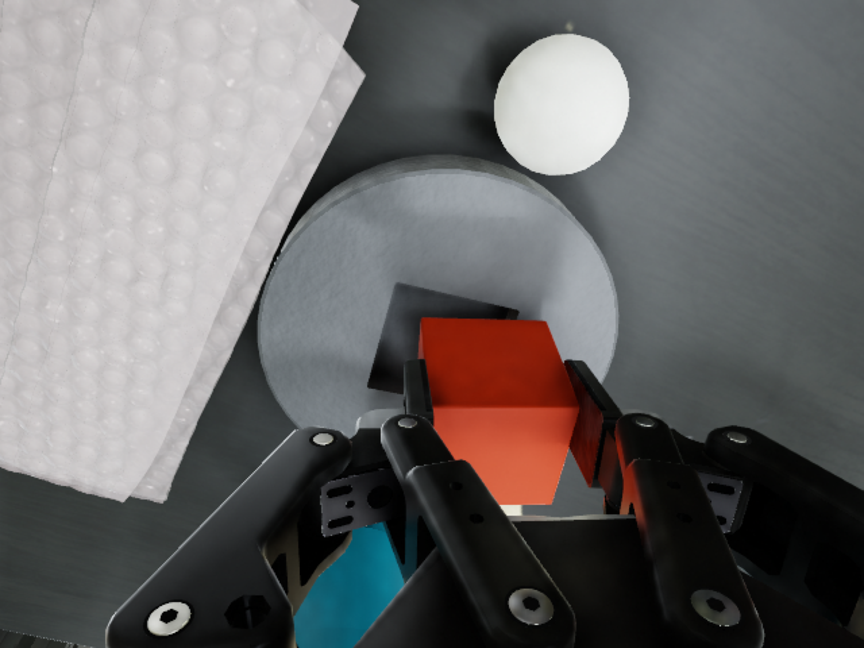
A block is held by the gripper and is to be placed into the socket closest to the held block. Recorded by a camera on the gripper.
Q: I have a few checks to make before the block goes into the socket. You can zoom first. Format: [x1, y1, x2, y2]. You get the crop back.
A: [340, 100, 770, 530]
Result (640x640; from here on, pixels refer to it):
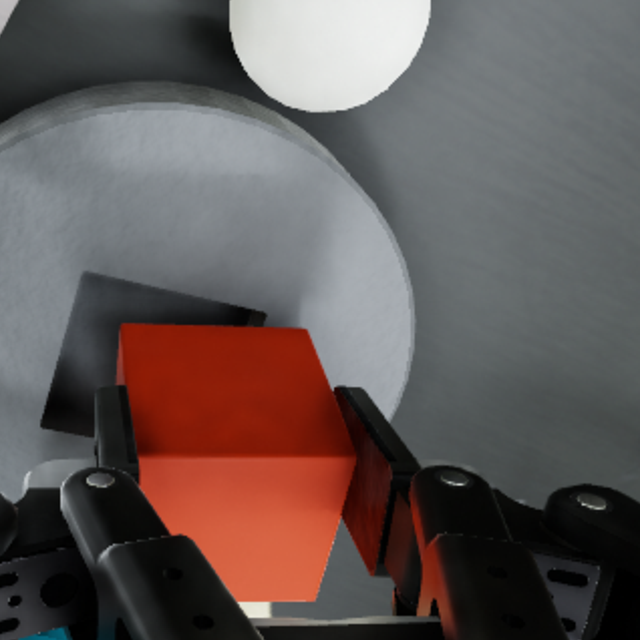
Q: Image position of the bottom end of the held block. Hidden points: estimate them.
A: [203, 397]
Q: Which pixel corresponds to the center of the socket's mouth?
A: [150, 372]
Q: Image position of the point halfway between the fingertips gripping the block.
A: [225, 425]
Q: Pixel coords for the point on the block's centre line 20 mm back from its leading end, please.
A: [215, 454]
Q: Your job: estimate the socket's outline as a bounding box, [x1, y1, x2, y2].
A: [39, 270, 268, 460]
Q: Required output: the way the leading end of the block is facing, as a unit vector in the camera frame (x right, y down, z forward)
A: [-0.06, -0.57, 0.82]
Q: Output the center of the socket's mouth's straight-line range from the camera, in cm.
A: 20.2 cm
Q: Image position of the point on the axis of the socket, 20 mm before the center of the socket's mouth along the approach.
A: [156, 419]
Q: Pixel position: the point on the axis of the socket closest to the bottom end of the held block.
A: [151, 382]
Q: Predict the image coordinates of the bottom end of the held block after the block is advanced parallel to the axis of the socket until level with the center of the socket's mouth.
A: [201, 387]
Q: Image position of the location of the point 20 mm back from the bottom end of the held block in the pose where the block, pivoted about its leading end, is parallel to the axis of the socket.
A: [215, 447]
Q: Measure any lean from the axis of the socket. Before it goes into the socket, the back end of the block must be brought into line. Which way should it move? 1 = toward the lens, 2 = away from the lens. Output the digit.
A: 1
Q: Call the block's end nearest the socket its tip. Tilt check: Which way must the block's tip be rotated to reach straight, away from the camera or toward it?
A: The tip must be rotated 6° away from the camera.
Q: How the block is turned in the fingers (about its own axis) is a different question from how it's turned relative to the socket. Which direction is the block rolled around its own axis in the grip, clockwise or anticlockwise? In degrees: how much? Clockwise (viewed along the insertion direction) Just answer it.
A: 1 deg clockwise
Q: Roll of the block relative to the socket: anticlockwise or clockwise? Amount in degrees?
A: 12 deg anticlockwise
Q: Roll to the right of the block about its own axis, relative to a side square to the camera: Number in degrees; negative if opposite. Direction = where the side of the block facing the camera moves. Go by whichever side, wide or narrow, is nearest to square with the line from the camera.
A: +15
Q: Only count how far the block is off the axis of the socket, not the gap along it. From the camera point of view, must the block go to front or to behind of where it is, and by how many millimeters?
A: To front, 7.1 mm
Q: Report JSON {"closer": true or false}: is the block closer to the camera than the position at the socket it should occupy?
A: {"closer": false}
